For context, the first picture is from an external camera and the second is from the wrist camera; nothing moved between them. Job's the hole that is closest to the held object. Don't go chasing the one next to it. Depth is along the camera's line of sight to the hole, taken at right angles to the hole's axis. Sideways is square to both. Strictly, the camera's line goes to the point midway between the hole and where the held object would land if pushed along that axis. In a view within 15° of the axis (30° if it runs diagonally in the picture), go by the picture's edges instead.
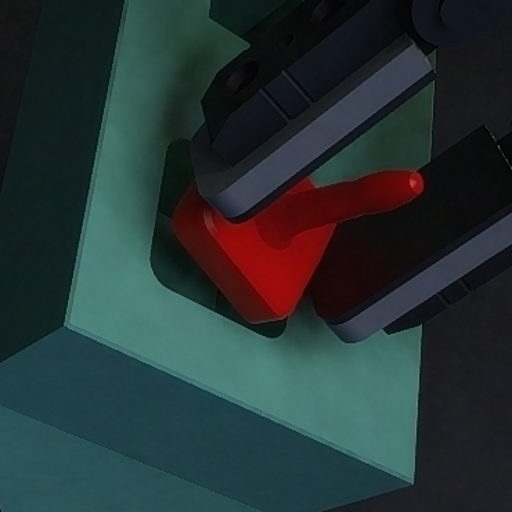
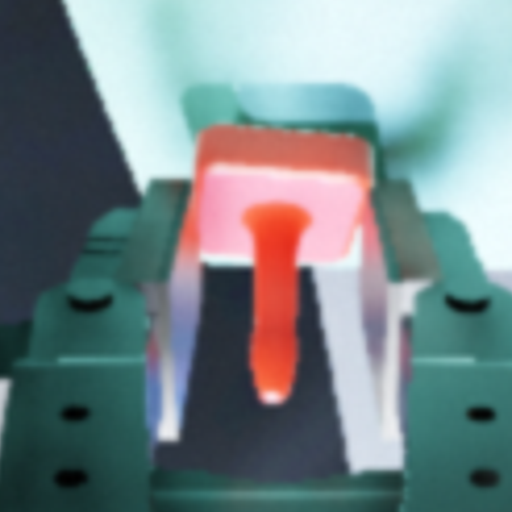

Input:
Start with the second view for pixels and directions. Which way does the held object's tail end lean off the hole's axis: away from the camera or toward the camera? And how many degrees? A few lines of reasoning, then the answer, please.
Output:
If it were straight, the held object would be seen about 50° from end-on
It's seen about 56° from end-on
Its tail end leans 56 - 50 = 6° away from the camera, so its leading end points toward the camera
=> away, 6°
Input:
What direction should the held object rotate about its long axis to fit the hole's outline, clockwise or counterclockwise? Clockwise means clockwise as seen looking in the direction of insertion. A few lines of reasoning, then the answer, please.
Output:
Across its leading end, its midline runs from [192, 168] to [361, 182]
Matched to the hole, that would run from [195, 183] to [361, 166]
So it's rolled about 19° clockwise
=> counterclockwise
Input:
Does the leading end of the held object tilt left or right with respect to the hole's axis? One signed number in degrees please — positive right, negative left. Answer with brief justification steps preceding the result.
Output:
Leading end at [277, 175]
30 mm back along its center line: [274, 357]
If it were straight, that would be at [235, 341]
The difference has a component of 41.2 px right
At about 7.46 px/mm, that's 41.2 / 7.46 = 5.5 mm
Its tail end leans asin(5.5 / 30) = 11° that way, so its leading end points left
=> -11
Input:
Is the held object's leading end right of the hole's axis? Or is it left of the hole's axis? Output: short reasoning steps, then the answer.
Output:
Leading end at [277, 175], hole at [287, 154]
Gap along the axis ≈ 4.4 mm
Pushed straight in, it lands at [282, 154]
Its miss has a component of 4.7 px left
Scale that way ≈ 6.53 px/mm
Offset = 4.7 / 6.53 = 0.7 mm
=> left
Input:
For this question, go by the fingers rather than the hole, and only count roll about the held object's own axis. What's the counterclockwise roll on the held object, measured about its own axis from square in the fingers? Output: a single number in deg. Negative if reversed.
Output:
-7
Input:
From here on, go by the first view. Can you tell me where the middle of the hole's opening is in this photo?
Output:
[227, 238]
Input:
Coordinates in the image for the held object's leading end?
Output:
[240, 226]
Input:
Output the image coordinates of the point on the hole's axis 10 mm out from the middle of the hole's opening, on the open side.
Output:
[265, 216]
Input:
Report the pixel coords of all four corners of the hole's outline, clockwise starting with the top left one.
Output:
[169, 128], [299, 202], [284, 346], [146, 278]
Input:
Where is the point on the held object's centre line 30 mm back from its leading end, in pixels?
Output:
[383, 191]
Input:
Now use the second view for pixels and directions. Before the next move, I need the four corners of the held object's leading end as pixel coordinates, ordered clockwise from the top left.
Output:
[197, 116], [377, 132], [346, 226], [188, 213]
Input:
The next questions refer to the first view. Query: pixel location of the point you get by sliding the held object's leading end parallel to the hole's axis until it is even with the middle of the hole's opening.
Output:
[223, 236]
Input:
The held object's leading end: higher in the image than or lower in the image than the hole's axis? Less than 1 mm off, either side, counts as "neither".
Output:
neither
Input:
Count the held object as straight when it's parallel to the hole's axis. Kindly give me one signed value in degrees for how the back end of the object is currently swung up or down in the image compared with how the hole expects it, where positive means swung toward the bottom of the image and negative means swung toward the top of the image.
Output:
+12°
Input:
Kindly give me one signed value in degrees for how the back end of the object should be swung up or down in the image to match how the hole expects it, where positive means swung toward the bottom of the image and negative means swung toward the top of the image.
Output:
-12°
